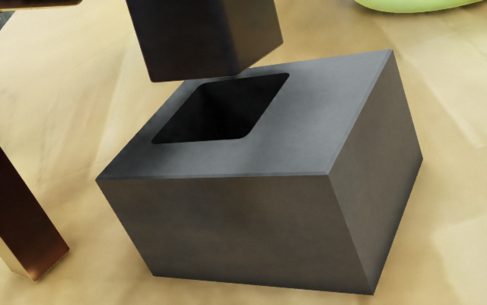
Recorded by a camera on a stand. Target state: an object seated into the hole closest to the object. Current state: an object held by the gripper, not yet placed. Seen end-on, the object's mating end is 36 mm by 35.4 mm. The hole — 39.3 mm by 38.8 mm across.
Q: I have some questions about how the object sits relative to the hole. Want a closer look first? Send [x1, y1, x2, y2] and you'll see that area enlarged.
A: [110, 0, 380, 270]
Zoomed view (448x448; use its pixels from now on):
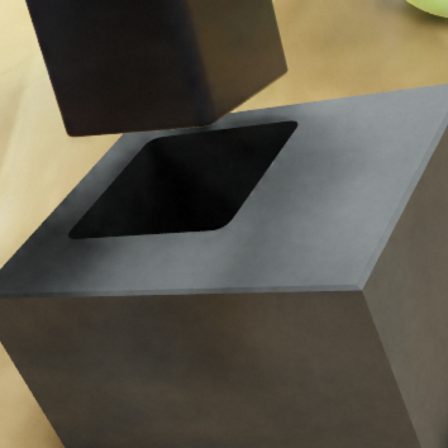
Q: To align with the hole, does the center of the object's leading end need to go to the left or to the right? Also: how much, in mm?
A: left, 5.5 mm
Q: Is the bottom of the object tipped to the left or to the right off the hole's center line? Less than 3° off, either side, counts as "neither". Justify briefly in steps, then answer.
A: Bottom at (180, 104)
20 mm back along its center line: (155, 7)
If it were straight, that would be at (141, 15)
The difference has a component of 16.5 px to the right
At about 5.1 px/mm, that's 16.5 / 5.1 = 3.2 mm
Its top leans asin(3.2 / 20) = 9° that way, so its bottom points to the left
Answer: left
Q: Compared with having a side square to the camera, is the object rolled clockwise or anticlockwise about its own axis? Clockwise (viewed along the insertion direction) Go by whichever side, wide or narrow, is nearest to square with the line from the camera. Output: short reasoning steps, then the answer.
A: Across its bottom, its midline runs from (111, 111) to (255, 97)
Square to the camera, that would run from (96, 125) to (264, 83)
So it's rolled about 35° clockwise
Answer: clockwise
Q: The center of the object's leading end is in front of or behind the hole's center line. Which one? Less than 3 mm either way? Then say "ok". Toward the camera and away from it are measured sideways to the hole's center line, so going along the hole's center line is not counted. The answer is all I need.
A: behind
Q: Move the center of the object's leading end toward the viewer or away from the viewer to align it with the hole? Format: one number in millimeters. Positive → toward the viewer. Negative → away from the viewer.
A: 6.8
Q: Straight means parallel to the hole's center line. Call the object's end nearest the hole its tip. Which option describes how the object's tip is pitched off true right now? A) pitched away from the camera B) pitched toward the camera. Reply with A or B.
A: B
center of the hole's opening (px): (183, 178)
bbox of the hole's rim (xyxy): [62, 119, 302, 240]
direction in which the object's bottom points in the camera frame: [0.23, 0.91, 0.36]
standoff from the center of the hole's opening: 12.4 mm
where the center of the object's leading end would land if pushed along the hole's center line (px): (202, 155)
